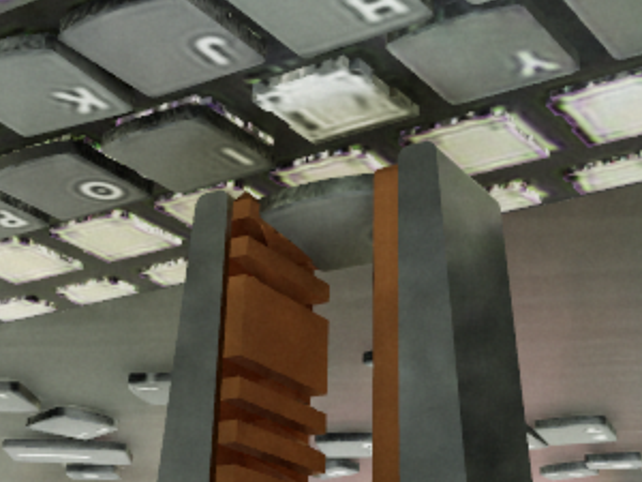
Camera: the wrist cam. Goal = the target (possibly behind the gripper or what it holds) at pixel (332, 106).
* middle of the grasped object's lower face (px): (351,214)
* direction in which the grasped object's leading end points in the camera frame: [0.04, -0.84, 0.54]
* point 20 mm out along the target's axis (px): (325,281)
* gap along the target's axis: 13 mm
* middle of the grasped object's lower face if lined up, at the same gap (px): (328,214)
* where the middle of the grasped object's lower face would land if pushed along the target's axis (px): (354,105)
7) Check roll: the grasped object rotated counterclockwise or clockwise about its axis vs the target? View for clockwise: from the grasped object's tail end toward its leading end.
clockwise
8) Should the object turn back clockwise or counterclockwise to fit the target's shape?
counterclockwise
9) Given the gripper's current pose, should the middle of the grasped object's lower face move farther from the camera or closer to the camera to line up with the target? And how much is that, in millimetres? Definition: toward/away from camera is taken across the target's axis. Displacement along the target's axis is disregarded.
0 mm
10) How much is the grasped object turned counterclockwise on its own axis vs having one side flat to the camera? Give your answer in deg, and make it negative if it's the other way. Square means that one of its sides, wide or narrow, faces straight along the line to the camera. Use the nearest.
30
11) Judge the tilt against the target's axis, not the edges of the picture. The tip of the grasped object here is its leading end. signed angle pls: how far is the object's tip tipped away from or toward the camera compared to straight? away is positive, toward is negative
+4°
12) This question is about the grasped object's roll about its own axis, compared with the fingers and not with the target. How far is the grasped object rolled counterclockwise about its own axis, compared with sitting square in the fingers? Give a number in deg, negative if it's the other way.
-1
